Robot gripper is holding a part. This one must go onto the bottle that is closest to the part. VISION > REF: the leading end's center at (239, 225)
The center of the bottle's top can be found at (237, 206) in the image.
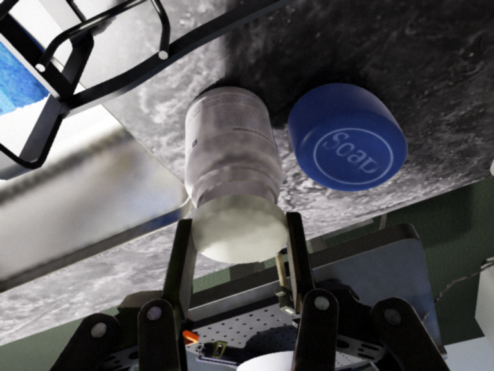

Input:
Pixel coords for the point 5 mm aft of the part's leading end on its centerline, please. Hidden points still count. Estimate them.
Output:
(239, 234)
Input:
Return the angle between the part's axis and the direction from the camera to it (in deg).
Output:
54.2°
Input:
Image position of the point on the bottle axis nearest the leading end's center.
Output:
(239, 219)
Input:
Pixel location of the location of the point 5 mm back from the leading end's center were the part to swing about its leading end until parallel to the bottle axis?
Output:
(240, 234)
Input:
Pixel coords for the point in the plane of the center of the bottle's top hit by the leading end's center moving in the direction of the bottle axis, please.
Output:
(238, 212)
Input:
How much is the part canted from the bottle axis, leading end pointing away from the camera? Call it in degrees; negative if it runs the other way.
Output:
0.8
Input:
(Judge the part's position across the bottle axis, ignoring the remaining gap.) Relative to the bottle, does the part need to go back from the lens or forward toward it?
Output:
Forward toward the lens, 4.5 mm.
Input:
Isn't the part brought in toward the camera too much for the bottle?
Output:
No
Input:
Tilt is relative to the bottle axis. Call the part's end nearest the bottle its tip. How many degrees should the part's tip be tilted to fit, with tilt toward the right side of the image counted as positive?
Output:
-4.8°
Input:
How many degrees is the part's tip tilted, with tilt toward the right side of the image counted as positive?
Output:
4.8°
